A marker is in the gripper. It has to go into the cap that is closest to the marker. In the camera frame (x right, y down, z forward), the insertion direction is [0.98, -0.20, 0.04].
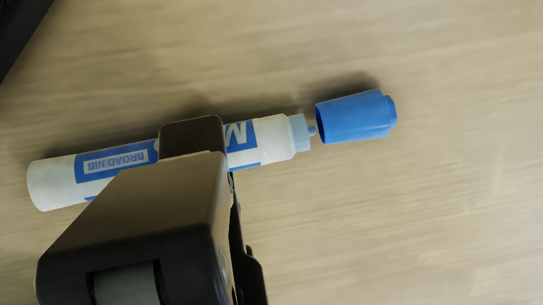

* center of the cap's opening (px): x=320, y=124
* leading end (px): x=316, y=129
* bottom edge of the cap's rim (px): x=323, y=143
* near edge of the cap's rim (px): x=322, y=123
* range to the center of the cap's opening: 18.4 cm
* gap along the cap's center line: 0.0015 m
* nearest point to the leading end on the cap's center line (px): x=315, y=125
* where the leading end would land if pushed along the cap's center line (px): x=320, y=128
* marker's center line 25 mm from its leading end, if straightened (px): x=250, y=143
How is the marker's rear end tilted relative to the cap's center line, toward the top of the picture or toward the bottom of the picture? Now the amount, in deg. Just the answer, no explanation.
0°
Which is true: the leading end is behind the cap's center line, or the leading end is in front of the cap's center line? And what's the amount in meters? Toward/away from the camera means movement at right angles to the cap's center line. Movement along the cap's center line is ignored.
Hard to tell from this view: somewhere between 0.0070 m in front and 0.0040 m behind. I'd look again from closer, or from another side.
